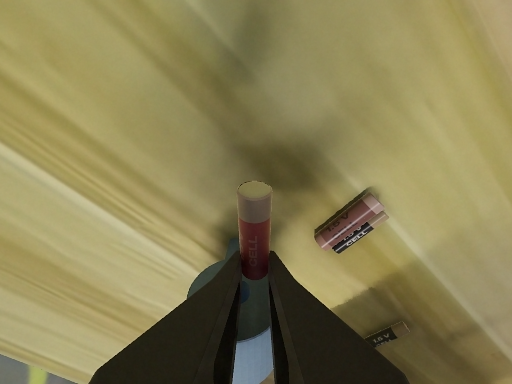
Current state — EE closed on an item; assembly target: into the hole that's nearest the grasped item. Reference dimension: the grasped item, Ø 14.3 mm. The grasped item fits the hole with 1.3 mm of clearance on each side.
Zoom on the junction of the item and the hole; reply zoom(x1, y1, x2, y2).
zoom(180, 150, 380, 350)
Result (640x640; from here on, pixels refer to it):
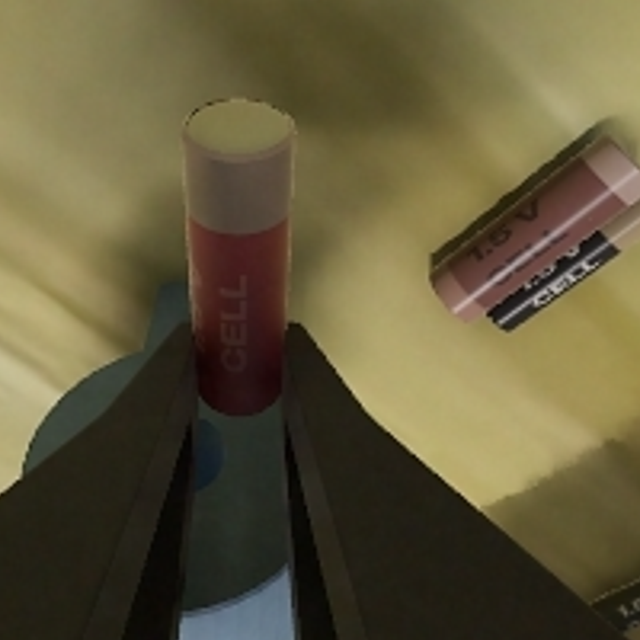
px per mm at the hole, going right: 5.6
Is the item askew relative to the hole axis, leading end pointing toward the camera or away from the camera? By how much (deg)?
6° away
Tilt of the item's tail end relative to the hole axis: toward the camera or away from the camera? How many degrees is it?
6° toward
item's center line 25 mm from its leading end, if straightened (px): (238, 261)
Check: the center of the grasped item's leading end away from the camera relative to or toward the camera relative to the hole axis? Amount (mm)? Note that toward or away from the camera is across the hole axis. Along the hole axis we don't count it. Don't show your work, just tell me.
2.8 mm toward
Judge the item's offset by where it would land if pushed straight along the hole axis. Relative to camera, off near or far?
Near
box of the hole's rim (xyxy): [130, 415, 226, 495]
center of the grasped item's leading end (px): (239, 384)
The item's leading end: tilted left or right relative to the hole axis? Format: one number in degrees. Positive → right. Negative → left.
0
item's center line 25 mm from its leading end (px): (239, 273)
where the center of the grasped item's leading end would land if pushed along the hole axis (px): (240, 462)
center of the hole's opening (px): (178, 453)
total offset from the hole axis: 11.2 mm
